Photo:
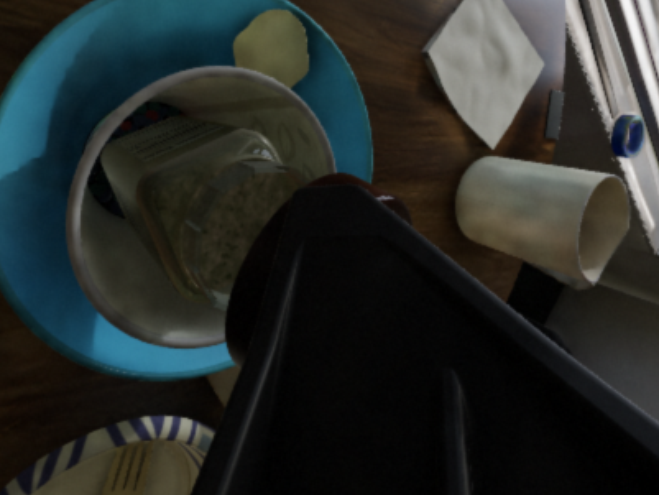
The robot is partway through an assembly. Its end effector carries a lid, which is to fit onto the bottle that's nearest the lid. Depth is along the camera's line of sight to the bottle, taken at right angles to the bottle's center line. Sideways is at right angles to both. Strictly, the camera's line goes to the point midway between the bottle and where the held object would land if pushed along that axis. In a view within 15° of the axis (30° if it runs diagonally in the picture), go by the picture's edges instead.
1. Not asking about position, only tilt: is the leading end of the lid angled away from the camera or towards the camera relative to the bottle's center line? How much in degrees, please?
20° towards
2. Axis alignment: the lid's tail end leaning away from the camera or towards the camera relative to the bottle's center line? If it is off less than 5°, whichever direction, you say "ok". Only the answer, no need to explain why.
Away
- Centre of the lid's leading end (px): (308, 271)
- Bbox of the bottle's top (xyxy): [194, 166, 329, 318]
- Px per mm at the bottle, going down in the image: 4.1
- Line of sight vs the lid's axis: 61°
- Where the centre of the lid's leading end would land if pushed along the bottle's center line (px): (266, 243)
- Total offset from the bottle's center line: 0.1 cm
